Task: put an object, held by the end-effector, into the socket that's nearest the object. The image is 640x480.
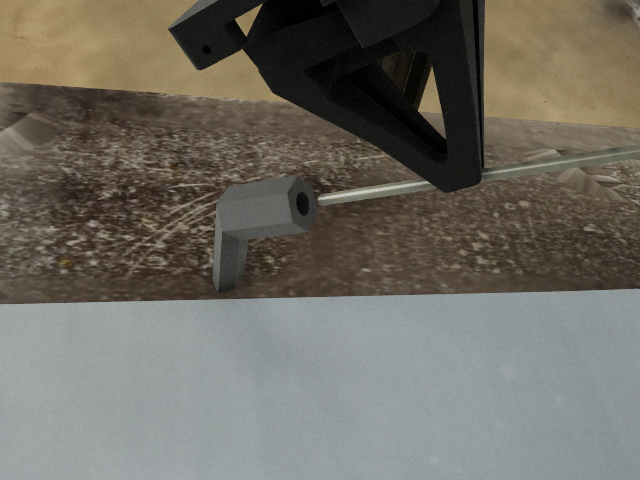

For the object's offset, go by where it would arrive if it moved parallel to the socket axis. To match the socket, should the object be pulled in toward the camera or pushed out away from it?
Pulled in

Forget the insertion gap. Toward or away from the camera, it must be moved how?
Toward the camera

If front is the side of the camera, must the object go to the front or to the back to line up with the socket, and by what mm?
To the front, 5.5 mm.
